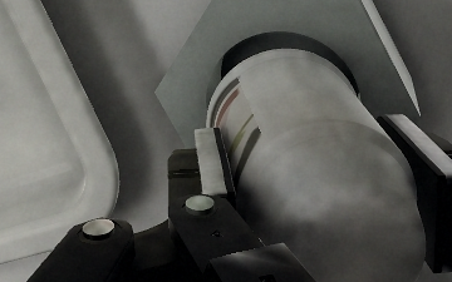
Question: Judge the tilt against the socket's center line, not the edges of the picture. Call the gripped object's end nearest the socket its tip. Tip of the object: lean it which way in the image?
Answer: Right

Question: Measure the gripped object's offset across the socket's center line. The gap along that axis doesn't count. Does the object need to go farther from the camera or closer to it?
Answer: Closer to the camera, by 1.5 mm.

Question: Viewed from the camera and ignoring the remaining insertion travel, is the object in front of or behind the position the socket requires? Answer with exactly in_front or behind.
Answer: behind

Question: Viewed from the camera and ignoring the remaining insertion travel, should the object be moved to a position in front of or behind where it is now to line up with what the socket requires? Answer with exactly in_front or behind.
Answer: in_front

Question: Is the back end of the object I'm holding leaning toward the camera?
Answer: Yes.

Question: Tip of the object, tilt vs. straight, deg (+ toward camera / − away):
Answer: -6°

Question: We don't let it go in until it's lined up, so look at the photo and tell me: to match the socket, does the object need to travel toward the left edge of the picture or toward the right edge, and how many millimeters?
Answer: Toward the left edge, 1.4 mm
